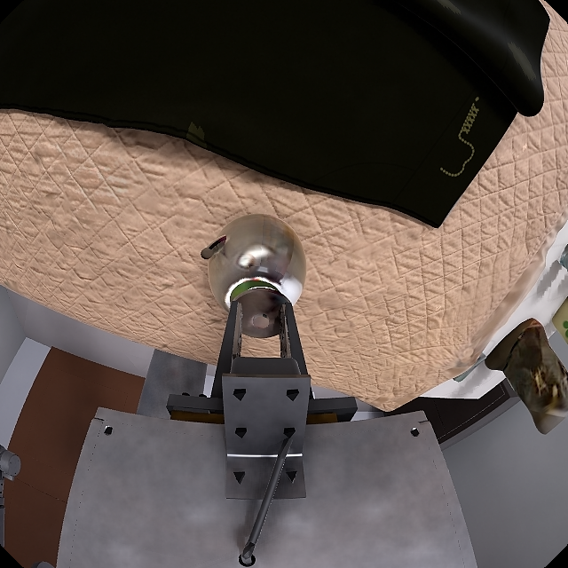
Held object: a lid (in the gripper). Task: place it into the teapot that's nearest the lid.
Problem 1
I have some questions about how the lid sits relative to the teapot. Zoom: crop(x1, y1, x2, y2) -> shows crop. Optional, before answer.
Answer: crop(220, 250, 320, 350)
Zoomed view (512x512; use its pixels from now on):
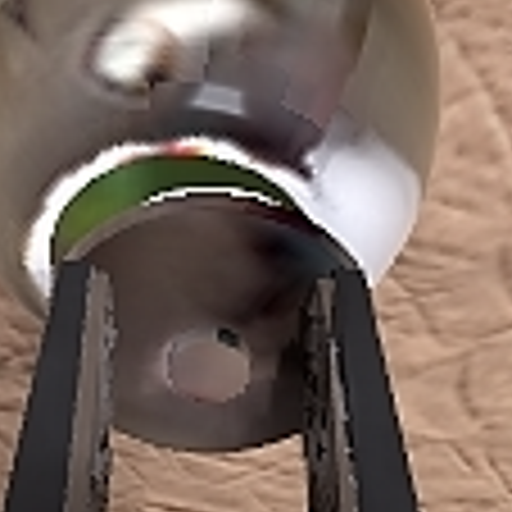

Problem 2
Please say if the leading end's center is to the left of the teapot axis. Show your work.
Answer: Leading end at (210, 288), teapot at (183, 261)
Gap along the axis ≈ 5.7 mm
Pushed straight in, it lands at (210, 261)
Its miss has a component of 27.2 px to the right
Scale that way ≈ 6.83 px/mm
Offset = 27.2 / 6.83 = 4.0 mm
=> no

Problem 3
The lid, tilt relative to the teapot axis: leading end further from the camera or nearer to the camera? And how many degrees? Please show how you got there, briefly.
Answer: If it were straight, the lid would be seen about 43° from end-on
It's seen about 40° from end-on
Its tail end leans 43 - 40 = 3° nearer to the camera, so its leading end points further from the camera
=> 3° further

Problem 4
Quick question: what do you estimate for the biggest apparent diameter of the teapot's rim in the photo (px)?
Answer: 270

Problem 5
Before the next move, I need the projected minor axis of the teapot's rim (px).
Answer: 202

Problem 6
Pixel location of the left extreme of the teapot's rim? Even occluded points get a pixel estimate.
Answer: (48, 257)

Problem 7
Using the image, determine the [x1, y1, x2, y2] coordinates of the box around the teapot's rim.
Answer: [48, 154, 317, 355]

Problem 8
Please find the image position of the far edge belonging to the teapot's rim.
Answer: (182, 356)

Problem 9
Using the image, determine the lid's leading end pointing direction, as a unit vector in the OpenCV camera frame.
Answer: [-0.06, -0.57, 0.82]

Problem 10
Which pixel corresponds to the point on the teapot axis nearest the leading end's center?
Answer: (182, 288)
